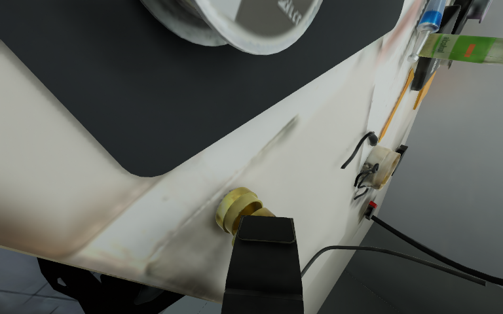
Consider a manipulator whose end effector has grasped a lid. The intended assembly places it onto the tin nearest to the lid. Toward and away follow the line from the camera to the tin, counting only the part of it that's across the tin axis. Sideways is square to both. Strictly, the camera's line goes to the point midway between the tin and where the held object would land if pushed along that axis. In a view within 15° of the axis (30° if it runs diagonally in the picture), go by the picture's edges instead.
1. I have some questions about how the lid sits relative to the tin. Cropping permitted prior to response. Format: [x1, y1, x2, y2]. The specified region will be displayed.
[190, 160, 290, 260]
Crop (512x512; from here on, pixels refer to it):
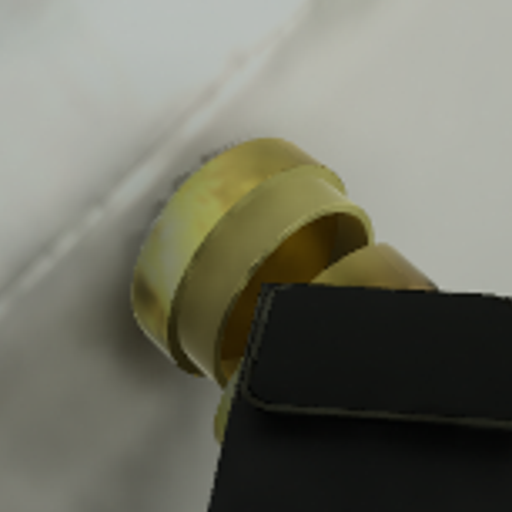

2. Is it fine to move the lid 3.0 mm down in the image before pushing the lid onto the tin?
Not yet. That move goes the wrong way. Tilt the lid's rear end 4 deg up in the image and 7 deg toward the camera, pivoting on its leading end. Shift the lid 3.0 mm up in the image. Then guide it straight on.

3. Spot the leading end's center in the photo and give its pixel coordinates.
(312, 347)

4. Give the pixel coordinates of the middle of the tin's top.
(299, 301)

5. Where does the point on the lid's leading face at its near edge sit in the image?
(274, 317)

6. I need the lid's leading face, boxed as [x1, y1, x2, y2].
[213, 243, 400, 449]

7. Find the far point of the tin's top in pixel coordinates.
(336, 334)

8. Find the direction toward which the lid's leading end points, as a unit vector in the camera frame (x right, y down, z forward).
[-0.69, -0.51, 0.52]

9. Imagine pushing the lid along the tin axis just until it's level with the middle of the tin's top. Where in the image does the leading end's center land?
(283, 321)
